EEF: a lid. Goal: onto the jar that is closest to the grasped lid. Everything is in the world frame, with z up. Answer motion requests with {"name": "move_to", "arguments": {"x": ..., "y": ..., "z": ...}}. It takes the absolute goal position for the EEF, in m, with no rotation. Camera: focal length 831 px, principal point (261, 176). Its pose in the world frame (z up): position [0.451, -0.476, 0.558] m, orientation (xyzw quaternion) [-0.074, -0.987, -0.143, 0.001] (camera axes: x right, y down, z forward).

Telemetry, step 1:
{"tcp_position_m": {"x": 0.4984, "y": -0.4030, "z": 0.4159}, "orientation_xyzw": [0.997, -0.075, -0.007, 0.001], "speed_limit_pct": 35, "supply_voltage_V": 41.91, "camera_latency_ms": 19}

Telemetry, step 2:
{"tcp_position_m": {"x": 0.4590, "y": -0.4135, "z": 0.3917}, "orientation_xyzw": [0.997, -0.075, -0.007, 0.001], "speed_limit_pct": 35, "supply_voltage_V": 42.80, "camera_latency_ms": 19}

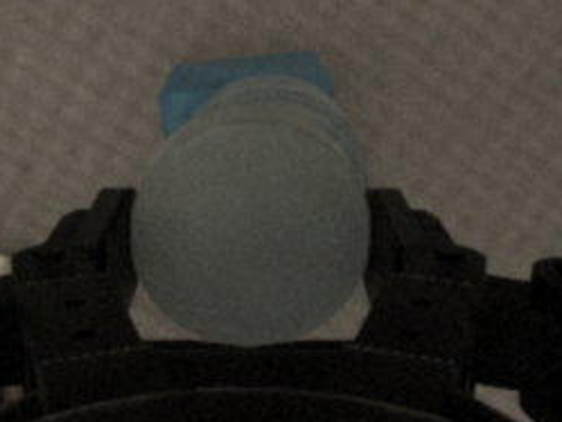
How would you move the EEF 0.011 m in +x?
{"name": "move_to", "arguments": {"x": 0.4700, "y": -0.4135, "z": 0.3917}}
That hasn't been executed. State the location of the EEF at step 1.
{"x": 0.4984, "y": -0.4030, "z": 0.4159}
